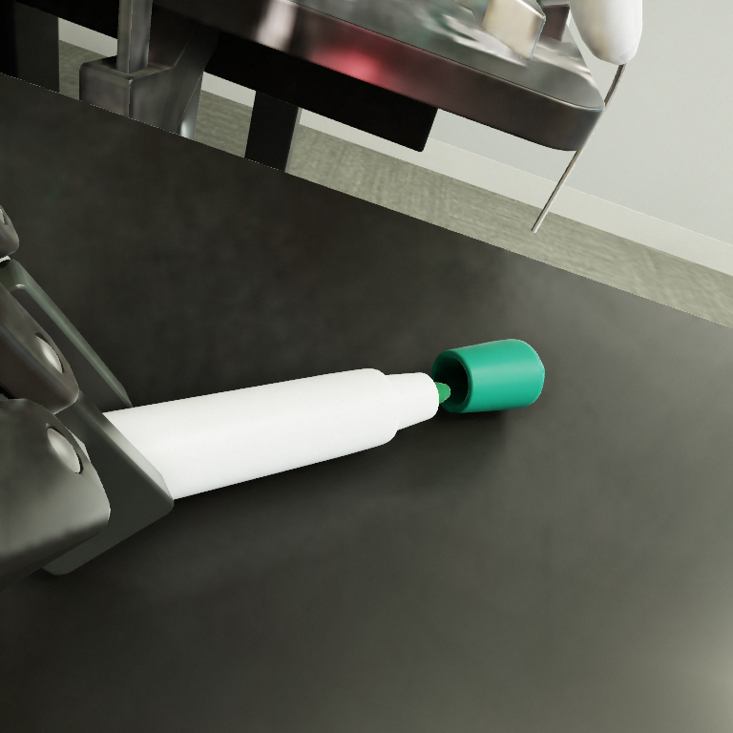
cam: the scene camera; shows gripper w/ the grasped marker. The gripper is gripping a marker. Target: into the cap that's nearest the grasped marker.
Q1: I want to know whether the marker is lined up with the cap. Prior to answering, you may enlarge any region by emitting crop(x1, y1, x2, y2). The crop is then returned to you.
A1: crop(230, 310, 480, 560)
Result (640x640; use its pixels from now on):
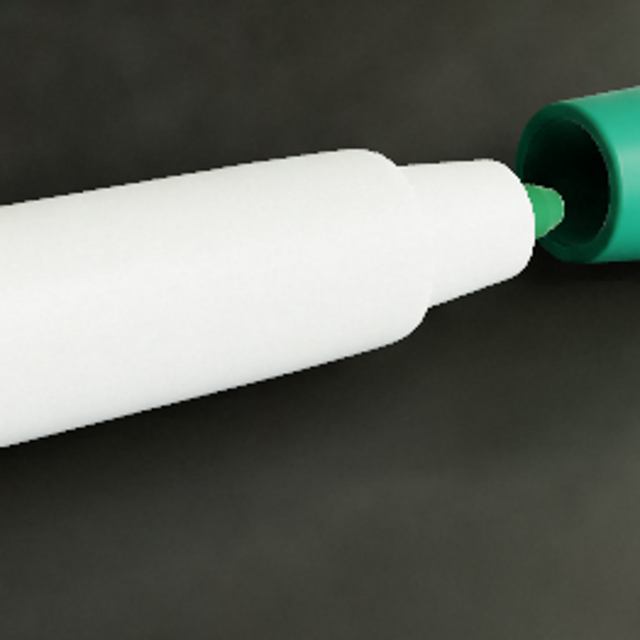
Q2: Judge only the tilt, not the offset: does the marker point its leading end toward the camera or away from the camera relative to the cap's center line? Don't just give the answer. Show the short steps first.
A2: Leading end at (554, 206)
50 mm back along its center line: (74, 309)
If it were straight, that would be at (51, 274)
The difference has a component of 15.8 px toward the camera
At about 4.28 px/mm, that's 15.8 / 4.28 = 3.7 mm
Its tail end leans asin(3.7 / 50) = 4° that way, so its leading end points away from the camera
=> Away
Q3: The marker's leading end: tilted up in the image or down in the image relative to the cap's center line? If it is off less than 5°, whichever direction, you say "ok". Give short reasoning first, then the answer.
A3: Leading end at (554, 206)
50 mm back along its center line: (74, 309)
If it were straight, that would be at (51, 274)
The difference has a component of 37.3 px down in the image
At about 12.69 px/mm, that's 37.3 / 12.69 = 2.9 mm
Its tail end leans asin(2.9 / 50) = 3° that way, so its leading end points up in the image
=> ok
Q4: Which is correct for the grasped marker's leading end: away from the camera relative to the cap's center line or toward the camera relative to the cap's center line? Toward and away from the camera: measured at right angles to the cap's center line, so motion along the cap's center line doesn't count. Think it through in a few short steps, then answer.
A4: Leading end at (554, 206), cap at (563, 183)
Gap along the axis ≈ 3.3 mm
Pushed straight in, it lands at (582, 202)
Its miss has a component of 15.8 px toward the camera
Scale that way ≈ 6.29 px/mm
Offset = 15.8 / 6.29 = 2.5 mm
=> Toward
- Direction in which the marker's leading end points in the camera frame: [0.82, -0.14, 0.56]
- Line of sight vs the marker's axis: 50°
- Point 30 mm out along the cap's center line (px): (290, 218)
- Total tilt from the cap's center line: 5°
